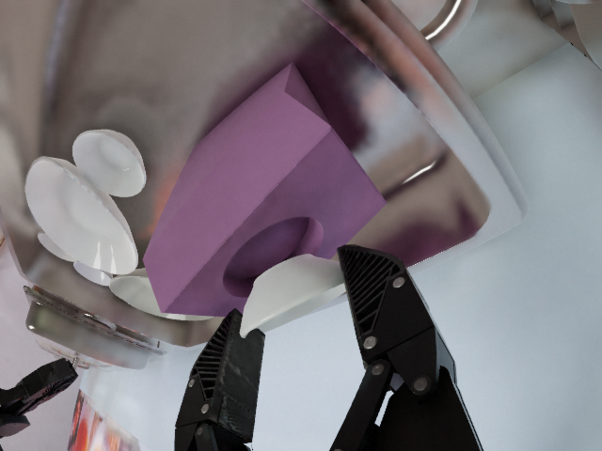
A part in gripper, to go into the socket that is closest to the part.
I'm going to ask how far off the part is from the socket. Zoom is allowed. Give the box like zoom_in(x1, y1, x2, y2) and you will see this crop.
zoom_in(160, 140, 380, 360)
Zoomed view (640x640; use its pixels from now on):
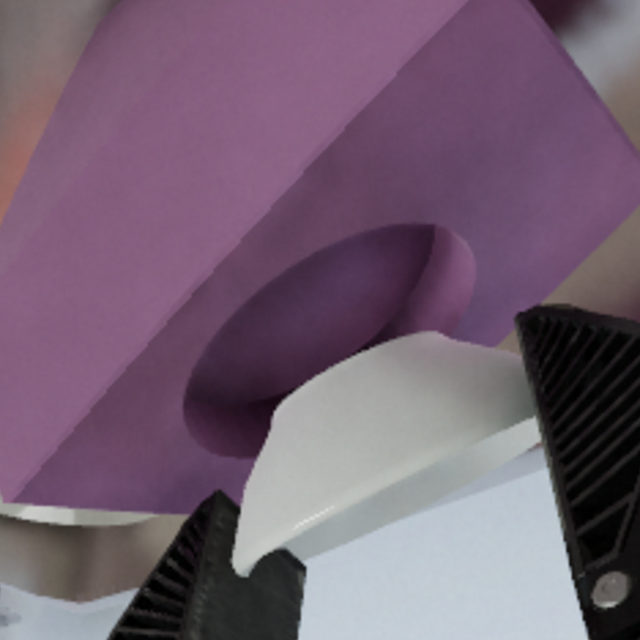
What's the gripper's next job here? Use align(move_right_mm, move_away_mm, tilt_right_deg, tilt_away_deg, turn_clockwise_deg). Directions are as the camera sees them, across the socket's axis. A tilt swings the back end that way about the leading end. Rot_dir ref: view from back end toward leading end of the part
align(-0.3, -3.0, 8, -13, 0)
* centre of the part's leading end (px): (359, 380)
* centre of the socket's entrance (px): (337, 352)
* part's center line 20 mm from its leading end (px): (407, 475)
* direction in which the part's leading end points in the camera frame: [-0.45, -0.83, 0.33]
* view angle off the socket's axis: 61°
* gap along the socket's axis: 6 mm
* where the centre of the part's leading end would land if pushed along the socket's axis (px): (343, 357)
